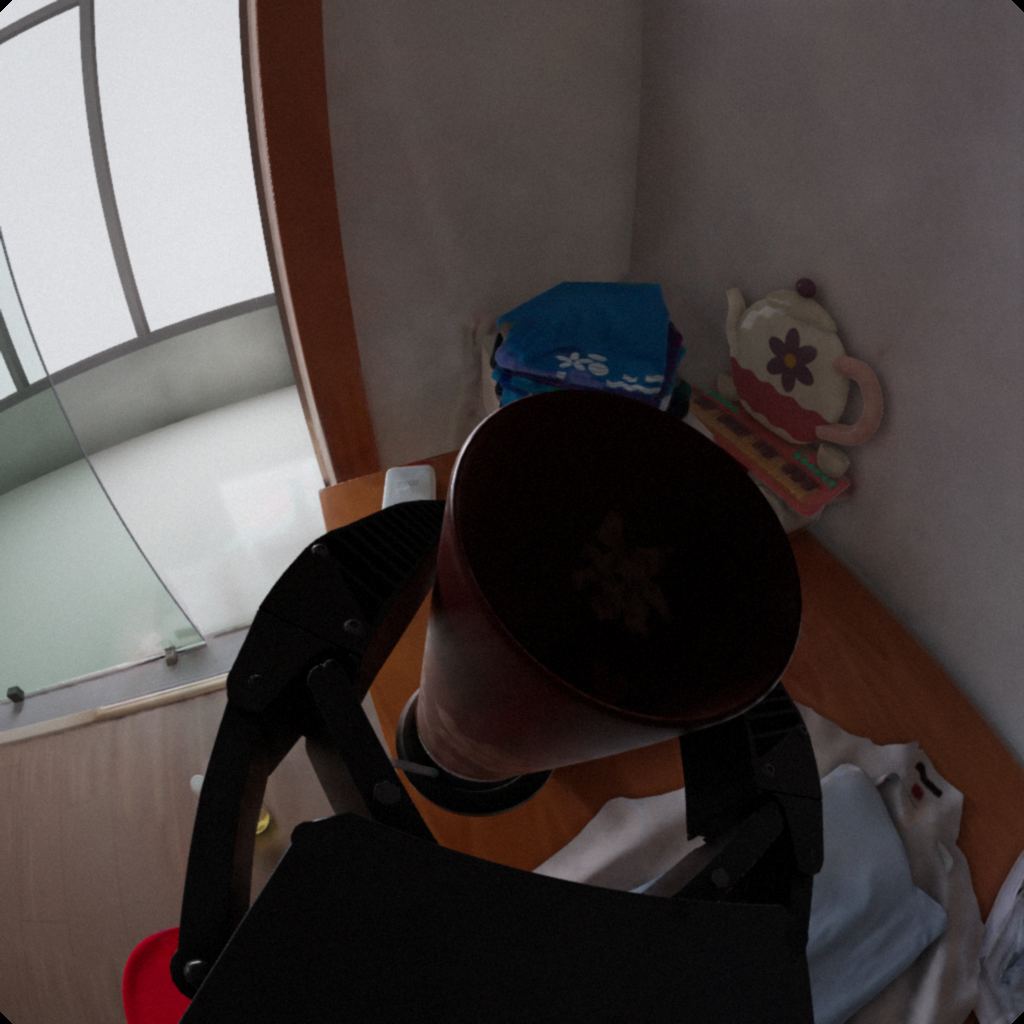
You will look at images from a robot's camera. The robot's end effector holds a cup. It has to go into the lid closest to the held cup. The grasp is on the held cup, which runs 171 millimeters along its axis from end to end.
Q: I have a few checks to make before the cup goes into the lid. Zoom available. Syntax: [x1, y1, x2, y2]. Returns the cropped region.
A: [160, 260, 780, 880]
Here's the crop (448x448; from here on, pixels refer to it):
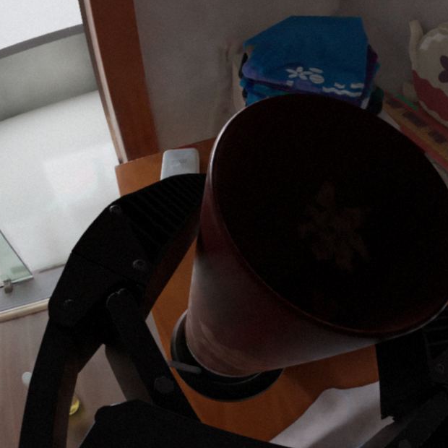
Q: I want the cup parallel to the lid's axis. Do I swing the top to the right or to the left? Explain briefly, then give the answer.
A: Leading end at (231,331)
50 mm back along its center line: (249,312)
If it were straight, that would be at (225,297)
The difference has a component of 20.6 px to the right
At about 1.76 px/mm, that's 20.6 / 1.76 = 11.7 mm
Its top leans asin(11.7 / 50) = 14° that way, so its leading end points to the left
Answer: Left
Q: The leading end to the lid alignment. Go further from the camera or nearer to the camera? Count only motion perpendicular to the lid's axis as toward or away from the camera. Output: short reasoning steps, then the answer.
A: Leading end at (231,331), lid at (228,339)
Gap along the axis ≈ 20.6 mm
Pushed straight in, it lands at (232,342)
Its miss has a component of 4.0 px nearer to the camera
Scale that way ≈ 1.22 px/mm
Offset = 4.0 / 1.22 = 3.3 mm
Answer: Further
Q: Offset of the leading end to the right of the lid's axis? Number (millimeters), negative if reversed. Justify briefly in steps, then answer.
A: Leading end at (231,331), lid at (228,339)
Gap along the axis ≈ 20.6 mm
Pushed straight in, it lands at (232,342)
Its miss has a component of 3.7 px to the right
Scale that way ≈ 1.35 px/mm
Offset = 3.7 / 1.35 = 2.7 mm
Answer: +2.7
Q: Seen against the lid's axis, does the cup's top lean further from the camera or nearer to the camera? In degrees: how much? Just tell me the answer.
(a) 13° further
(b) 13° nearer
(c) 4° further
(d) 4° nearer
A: b
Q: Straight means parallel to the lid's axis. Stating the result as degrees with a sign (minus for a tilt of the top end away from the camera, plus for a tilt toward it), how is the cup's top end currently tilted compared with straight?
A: +13°
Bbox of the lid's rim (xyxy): [181, 298, 276, 384]
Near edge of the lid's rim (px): (236,383)
